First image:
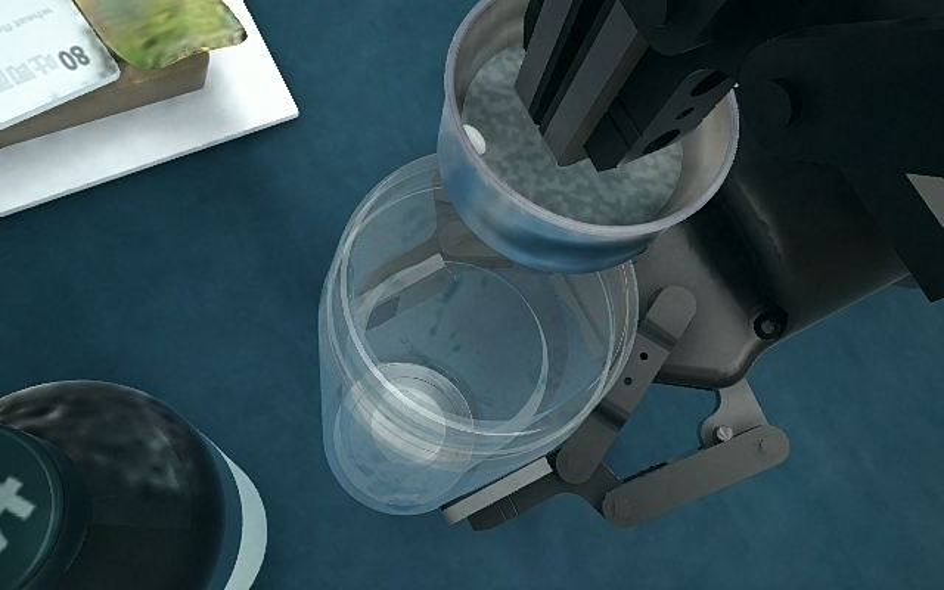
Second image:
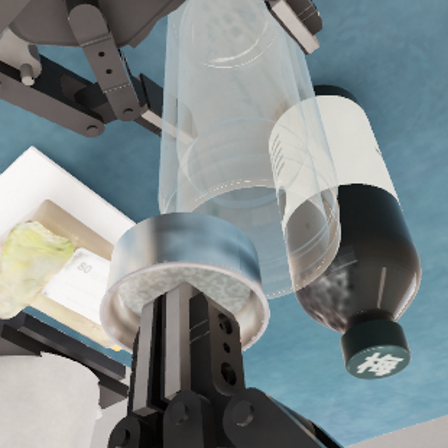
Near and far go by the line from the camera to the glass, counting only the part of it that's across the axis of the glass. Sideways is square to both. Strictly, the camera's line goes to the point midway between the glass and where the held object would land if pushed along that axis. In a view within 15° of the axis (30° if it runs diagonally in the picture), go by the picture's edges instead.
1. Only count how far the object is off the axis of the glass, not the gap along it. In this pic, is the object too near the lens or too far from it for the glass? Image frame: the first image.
Too far
